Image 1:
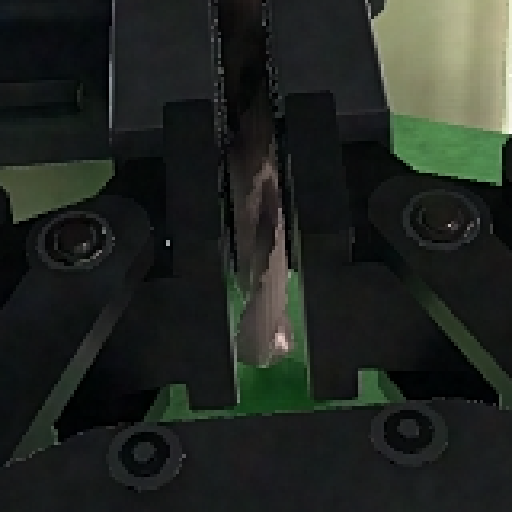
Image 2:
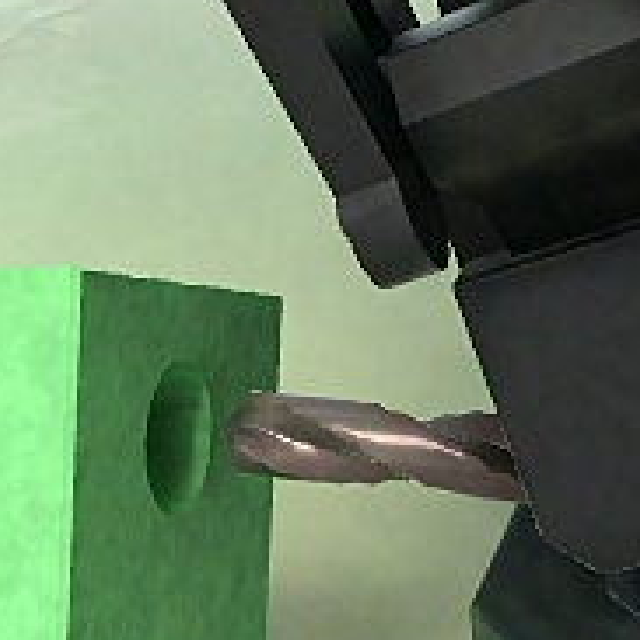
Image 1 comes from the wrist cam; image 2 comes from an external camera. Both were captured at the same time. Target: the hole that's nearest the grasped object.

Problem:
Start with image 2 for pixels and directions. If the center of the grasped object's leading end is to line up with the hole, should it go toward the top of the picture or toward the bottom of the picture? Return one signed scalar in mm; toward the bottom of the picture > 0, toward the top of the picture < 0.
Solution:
0.5
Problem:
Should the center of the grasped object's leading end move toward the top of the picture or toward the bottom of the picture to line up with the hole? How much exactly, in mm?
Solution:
0.5 mm down
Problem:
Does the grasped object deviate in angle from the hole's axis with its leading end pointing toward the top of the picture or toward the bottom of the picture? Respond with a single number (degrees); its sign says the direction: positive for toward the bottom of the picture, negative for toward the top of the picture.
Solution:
-2
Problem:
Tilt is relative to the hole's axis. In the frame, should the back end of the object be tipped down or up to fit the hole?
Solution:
up
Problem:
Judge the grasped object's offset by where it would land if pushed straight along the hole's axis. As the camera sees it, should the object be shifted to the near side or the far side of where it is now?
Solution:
the near side
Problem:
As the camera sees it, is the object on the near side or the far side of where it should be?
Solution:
the far side
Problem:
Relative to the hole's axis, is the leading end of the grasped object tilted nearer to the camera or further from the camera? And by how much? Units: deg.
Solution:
7 degrees nearer
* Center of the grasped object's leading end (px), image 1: [266, 367]
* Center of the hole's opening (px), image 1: [273, 391]
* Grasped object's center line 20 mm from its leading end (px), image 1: [251, 155]
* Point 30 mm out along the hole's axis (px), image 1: [289, 83]
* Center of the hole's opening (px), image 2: [179, 437]
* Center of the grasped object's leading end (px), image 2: [219, 432]
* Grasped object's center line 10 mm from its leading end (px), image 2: [376, 445]
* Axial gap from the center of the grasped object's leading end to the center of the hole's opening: 2.5 mm
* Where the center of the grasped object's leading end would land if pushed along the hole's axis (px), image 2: [183, 430]
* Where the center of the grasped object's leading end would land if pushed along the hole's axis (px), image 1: [265, 392]
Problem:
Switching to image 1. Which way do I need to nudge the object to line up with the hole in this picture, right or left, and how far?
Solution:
Right, 0.7 mm
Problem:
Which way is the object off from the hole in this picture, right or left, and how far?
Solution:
Left, 0.7 mm
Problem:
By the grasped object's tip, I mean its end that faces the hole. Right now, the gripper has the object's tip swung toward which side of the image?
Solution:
Right
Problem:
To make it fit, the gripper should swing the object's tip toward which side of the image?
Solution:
Left
